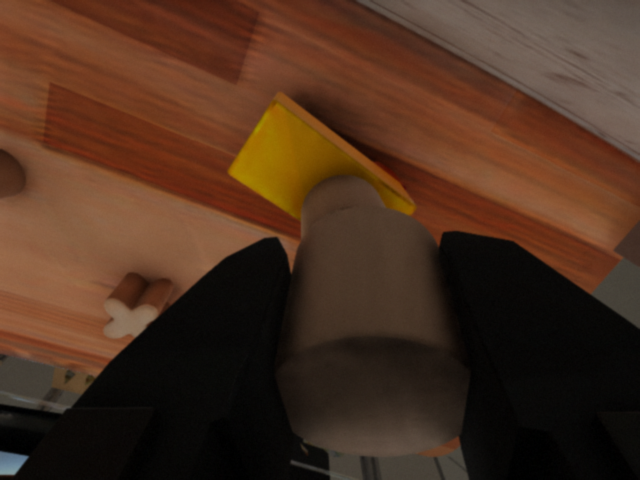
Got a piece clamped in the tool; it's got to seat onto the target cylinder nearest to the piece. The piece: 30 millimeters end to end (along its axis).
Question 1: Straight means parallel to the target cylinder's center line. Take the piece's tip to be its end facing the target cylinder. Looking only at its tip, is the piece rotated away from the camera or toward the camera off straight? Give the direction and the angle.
Toward the camera, 6°
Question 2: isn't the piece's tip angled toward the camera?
yes
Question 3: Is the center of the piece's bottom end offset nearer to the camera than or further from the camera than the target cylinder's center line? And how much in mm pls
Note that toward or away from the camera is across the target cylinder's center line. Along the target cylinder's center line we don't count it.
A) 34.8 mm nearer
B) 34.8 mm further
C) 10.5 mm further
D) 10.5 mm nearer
D
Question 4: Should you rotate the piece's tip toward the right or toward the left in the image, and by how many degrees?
Toward the left, 9°
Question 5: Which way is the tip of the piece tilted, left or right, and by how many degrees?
Right, 9 degrees
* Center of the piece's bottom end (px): x=366, y=267
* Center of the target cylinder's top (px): x=352, y=255
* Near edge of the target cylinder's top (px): x=339, y=208
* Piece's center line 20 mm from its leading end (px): x=369, y=346
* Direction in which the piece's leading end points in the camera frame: [0.08, -0.57, 0.82]
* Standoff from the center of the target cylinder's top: 24.4 mm
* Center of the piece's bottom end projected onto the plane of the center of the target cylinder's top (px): x=351, y=219
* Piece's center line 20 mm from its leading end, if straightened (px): x=386, y=333
